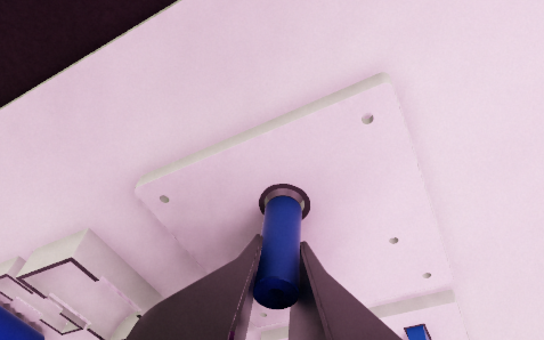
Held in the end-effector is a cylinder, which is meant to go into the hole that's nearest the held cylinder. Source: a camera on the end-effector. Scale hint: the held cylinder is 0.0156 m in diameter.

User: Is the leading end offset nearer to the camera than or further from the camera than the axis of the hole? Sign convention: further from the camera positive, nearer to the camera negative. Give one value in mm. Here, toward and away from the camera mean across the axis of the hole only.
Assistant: 1.8
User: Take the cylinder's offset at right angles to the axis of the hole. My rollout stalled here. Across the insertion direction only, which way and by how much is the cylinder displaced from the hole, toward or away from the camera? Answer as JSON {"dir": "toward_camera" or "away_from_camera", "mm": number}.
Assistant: {"dir": "away_from_camera", "mm": 1.8}
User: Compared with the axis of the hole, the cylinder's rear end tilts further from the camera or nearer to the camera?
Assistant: Nearer
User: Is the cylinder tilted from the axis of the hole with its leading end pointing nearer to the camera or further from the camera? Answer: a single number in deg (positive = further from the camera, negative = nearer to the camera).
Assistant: 6
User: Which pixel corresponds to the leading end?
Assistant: (283, 210)
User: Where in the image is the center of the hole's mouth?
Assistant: (284, 204)
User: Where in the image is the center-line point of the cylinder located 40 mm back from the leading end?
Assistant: (277, 275)
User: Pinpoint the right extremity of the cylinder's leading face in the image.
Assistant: (301, 212)
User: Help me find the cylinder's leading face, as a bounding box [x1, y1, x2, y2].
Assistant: [265, 194, 301, 225]
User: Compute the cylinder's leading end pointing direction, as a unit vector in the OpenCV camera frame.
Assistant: [0.06, -0.62, 0.78]
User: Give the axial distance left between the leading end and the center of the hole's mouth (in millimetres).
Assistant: 1.7 mm
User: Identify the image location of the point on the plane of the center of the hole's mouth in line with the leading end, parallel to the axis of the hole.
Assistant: (283, 207)
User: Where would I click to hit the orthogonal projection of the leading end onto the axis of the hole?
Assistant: (283, 207)
